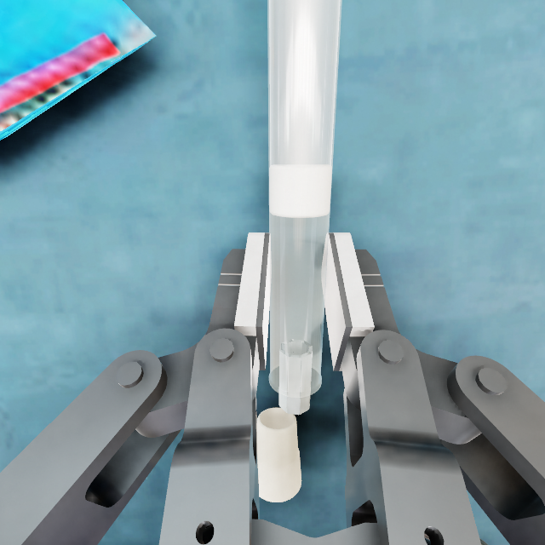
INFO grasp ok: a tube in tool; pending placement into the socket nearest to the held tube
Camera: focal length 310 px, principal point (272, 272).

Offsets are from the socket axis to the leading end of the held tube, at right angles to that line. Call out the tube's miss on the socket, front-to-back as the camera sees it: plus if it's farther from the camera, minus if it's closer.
+3.9 mm

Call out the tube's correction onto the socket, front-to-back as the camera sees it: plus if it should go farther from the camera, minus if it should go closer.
-3.9 mm

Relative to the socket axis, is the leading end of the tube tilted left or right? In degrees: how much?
0°

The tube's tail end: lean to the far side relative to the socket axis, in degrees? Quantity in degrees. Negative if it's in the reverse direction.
-10

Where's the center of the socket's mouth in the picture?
(276, 418)

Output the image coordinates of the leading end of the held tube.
(294, 402)

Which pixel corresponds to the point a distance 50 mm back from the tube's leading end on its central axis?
(297, 281)

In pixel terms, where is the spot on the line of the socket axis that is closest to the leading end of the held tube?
(276, 408)

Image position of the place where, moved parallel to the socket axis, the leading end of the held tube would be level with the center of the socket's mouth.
(294, 412)
